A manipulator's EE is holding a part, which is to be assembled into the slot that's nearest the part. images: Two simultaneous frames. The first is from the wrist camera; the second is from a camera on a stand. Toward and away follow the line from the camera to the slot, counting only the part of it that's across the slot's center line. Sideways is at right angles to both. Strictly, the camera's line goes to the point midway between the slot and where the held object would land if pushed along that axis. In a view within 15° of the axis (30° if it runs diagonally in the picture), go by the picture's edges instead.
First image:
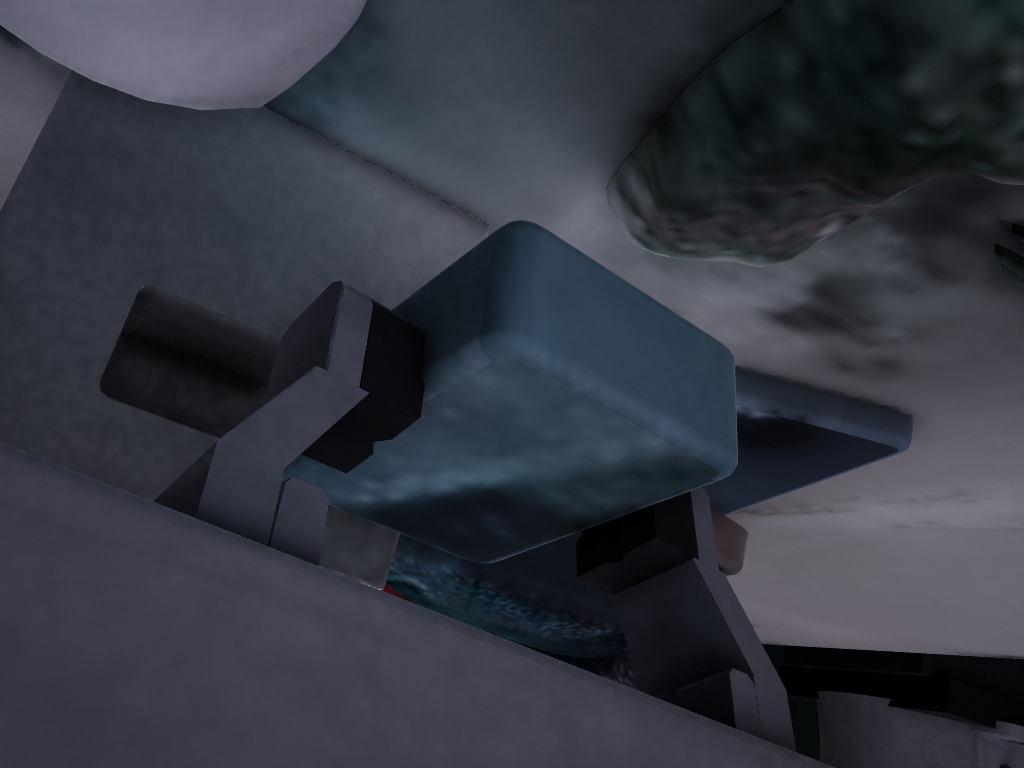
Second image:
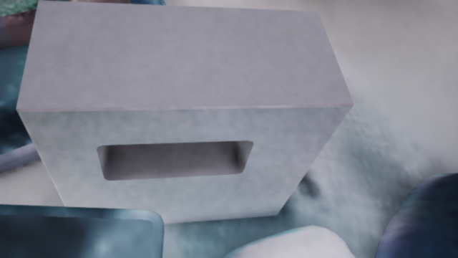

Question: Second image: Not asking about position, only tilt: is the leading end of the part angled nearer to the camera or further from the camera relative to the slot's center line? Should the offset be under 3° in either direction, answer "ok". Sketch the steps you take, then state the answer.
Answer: If it were straight, the part would be seen about 68° from end-on
It's seen about 83° from end-on
Its back end leans 83 - 68 = 15° further from the camera, so its leading end points nearer to the camera
=> Nearer

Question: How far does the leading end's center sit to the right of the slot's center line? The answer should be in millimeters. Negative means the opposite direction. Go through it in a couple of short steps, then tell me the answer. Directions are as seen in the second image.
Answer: Leading end at (75, 211), slot at (177, 161)
Gap along the axis ≈ 19.8 mm
Pushed straight in, it lands at (81, 145)
Its miss has a component of 95.4 px to the left
Scale that way ≈ 3.38 px/mm
Offset = 95.4 / 3.38 = 28.2 mm
=> -28.2

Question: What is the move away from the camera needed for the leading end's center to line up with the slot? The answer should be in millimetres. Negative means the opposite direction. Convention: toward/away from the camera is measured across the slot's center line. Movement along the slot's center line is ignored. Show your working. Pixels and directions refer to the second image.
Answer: The second image: leading end at (75, 211), slot at (177, 161)
The first image: leading end at (392, 477), slot at (243, 384)
Let g be the gap along the axis, d the offset away from the second image's camera, and s the offset to the right in the second image
s ≈ -28.2 mm
In the second image it looks 10.7 mm out along the axis: 0.88 g + 0.48 d + 0.06 s = 10.7
In the first image it looks 10.0 mm out along the axis: 0.31 g + 0.84 d - 0.44 s = 10.0
Solving: g = 19.6 mm, d = -10.1 mm
=> 10.1

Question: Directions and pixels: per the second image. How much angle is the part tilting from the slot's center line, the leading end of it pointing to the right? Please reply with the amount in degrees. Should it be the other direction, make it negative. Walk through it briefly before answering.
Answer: Leading end at (75, 211)
10 mm back along its center line: (69, 252)
If it were straight, that would be at (72, 250)
The difference has a component of 4.1 px to the left
At about 4.37 px/mm, that's 4.1 / 4.37 = 0.9 mm
Its back end leans asin(0.9 / 10) = 5° that way, so its leading end points to the right
=> 5

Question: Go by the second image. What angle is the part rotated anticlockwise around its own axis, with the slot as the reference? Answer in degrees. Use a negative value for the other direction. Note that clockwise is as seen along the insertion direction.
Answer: 0
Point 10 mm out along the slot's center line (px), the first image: (256, 374)
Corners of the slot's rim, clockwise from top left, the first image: (142, 280), (370, 377), (337, 481), (94, 392)
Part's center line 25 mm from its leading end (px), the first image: (473, 432)
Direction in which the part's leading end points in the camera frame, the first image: [-0.63, 0.36, 0.69]
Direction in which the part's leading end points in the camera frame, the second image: [0.01, -0.94, 0.34]
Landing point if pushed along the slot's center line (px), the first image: (354, 487)
